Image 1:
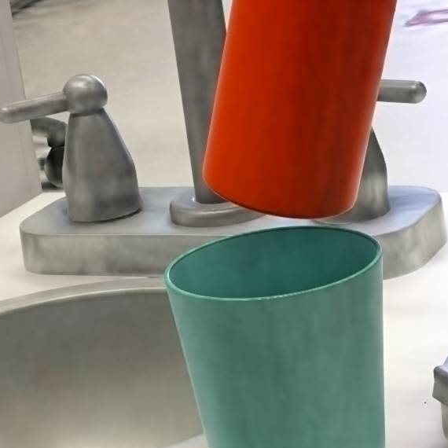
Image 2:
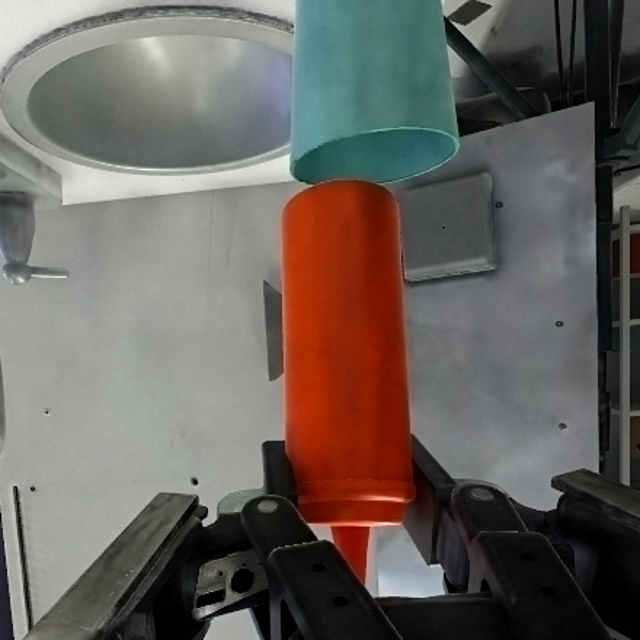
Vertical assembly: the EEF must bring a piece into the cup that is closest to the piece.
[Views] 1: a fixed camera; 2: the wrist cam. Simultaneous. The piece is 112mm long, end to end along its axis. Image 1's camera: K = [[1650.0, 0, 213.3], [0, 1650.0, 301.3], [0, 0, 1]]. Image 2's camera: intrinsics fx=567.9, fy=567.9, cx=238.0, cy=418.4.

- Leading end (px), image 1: (278, 189)
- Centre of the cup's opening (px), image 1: (272, 260)
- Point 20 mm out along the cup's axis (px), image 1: (260, 173)
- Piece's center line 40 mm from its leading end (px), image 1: (311, 16)
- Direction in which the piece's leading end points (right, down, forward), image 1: [-0.16, 0.89, 0.43]
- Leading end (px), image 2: (338, 212)
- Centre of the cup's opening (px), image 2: (371, 162)
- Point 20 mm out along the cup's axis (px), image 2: (375, 231)
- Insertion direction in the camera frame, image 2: [-0.07, -0.99, -0.10]
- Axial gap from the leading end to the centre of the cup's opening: 13 mm
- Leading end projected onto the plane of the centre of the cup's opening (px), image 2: (336, 167)
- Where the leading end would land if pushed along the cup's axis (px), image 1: (285, 245)
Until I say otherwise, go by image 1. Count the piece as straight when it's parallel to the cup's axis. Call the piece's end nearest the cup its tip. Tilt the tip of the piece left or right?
Right
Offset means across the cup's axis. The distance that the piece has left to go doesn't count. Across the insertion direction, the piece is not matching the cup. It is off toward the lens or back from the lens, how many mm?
Back from the lens, 10 mm.
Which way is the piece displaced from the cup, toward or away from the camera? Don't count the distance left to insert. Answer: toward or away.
away
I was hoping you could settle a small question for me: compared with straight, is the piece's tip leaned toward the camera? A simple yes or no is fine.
No
